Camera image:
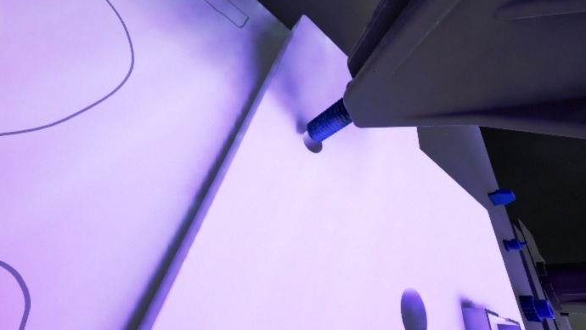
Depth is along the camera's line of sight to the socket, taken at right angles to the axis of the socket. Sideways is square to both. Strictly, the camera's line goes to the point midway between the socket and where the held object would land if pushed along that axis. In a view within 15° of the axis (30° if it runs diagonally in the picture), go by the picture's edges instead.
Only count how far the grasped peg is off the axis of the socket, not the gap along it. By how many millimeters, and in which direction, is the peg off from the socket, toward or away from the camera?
2.3 mm toward the camera
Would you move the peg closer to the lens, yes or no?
No
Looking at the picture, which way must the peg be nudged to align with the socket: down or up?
Down
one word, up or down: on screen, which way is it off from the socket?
up
